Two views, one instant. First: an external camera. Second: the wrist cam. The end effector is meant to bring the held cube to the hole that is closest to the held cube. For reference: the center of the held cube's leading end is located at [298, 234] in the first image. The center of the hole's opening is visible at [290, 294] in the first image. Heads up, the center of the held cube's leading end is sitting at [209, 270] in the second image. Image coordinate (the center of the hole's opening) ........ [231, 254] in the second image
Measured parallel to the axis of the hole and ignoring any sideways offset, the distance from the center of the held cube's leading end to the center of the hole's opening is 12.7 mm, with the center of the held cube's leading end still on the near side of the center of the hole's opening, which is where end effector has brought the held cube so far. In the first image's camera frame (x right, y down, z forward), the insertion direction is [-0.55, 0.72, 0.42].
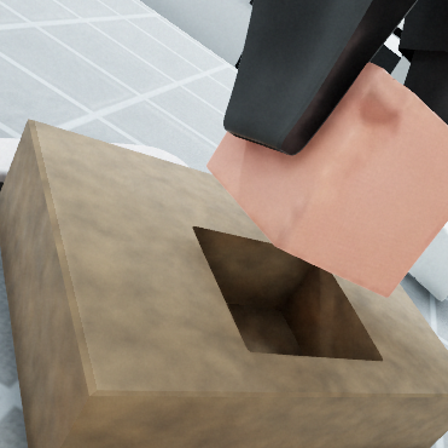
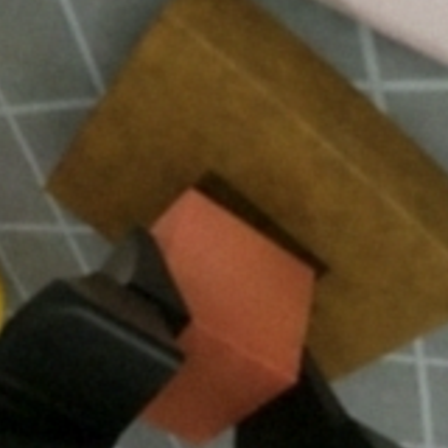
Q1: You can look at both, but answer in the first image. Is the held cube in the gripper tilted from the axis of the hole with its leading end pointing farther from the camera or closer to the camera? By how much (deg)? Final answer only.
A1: 14° closer
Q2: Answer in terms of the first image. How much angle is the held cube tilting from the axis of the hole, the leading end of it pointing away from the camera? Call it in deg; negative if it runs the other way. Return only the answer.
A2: -14
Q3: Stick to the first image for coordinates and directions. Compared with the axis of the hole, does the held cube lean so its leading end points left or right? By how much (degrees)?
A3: 0°
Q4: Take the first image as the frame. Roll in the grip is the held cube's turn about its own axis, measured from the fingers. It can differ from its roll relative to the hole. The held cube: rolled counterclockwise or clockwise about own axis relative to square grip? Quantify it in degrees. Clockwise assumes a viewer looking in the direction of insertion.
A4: 1° clockwise
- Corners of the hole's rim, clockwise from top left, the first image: [190, 224], [319, 254], [387, 361], [248, 352]
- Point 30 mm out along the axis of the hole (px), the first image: [365, 189]
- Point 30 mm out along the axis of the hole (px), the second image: [182, 338]
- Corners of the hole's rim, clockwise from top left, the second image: [210, 167], [332, 269], [248, 327], [140, 240]
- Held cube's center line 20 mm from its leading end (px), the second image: [195, 331]
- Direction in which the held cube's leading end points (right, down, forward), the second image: [0.19, -0.71, 0.68]
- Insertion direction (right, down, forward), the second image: [0.42, -0.69, 0.59]
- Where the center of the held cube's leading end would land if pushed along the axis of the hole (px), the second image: [230, 236]
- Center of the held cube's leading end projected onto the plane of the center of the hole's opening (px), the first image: [269, 277]
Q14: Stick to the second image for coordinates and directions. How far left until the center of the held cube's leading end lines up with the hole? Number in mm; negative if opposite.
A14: -3
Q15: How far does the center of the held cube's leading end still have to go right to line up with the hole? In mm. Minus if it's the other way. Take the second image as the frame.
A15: 3
